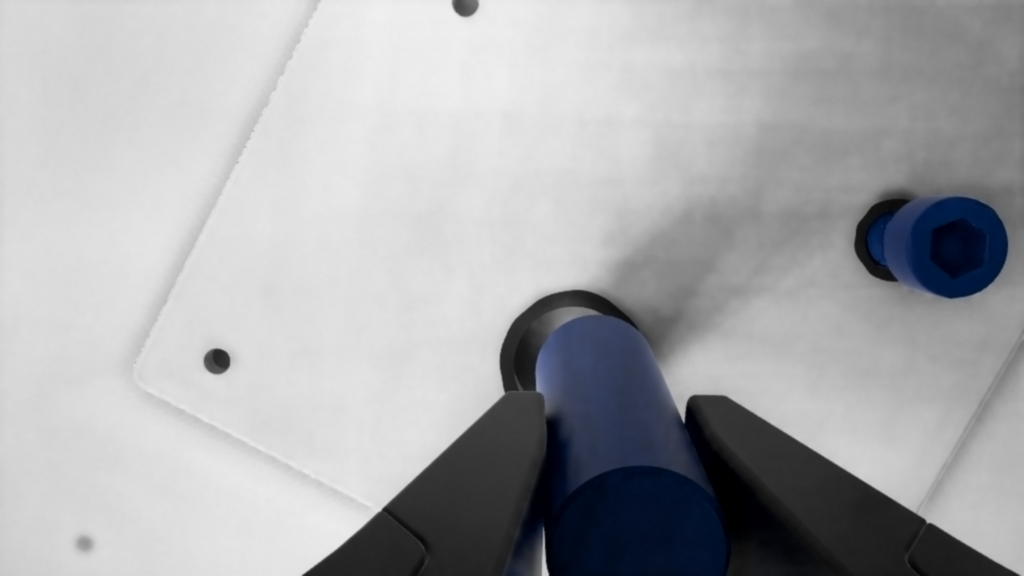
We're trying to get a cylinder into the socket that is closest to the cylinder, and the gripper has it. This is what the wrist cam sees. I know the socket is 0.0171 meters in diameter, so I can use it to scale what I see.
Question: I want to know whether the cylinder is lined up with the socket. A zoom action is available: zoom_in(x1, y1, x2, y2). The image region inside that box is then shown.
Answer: zoom_in(310, 90, 770, 550)
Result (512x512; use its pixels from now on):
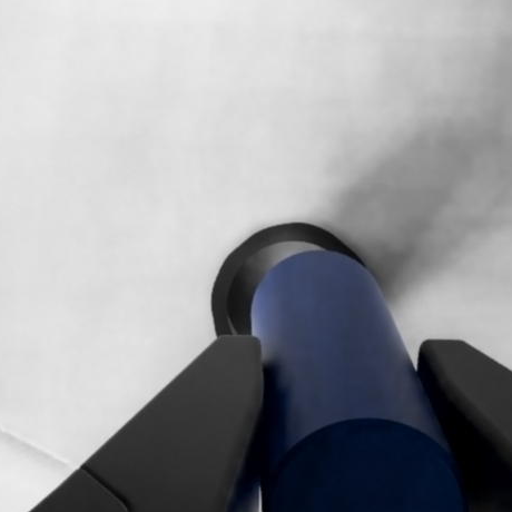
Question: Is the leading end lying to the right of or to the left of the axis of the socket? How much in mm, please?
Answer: 2.4 mm right
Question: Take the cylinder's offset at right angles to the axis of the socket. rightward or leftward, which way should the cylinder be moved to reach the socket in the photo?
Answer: leftward
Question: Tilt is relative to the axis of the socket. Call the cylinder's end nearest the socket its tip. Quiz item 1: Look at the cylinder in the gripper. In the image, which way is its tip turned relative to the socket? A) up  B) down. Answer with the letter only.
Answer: A
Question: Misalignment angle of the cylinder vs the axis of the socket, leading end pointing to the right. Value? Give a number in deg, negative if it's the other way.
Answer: +1
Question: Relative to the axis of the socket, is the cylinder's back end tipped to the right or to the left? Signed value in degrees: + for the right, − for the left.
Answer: -1
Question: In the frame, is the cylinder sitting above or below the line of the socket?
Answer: Above
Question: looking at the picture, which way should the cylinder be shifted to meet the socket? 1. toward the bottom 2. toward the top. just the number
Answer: 1
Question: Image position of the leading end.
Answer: (317, 313)
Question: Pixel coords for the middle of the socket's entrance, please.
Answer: (293, 307)
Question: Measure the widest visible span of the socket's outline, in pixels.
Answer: 133
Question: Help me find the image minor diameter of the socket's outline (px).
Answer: 129
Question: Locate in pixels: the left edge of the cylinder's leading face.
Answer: (250, 313)
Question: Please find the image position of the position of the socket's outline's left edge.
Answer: (226, 307)
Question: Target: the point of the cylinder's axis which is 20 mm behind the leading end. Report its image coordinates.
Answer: (332, 375)
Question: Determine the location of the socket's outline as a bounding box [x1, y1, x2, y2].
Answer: [226, 241, 359, 372]
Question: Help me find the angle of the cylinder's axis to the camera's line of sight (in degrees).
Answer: 19
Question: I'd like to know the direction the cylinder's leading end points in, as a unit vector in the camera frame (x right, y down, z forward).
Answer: [0.01, -0.24, 0.97]
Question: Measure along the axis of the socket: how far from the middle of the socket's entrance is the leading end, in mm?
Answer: Can't tell exactly from nearly end-on: roughly 0 to 14 mm. A side view would settle it.
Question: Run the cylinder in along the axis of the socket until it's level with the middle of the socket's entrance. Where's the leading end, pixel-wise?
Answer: (311, 300)
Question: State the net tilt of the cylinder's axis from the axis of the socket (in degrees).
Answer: 8
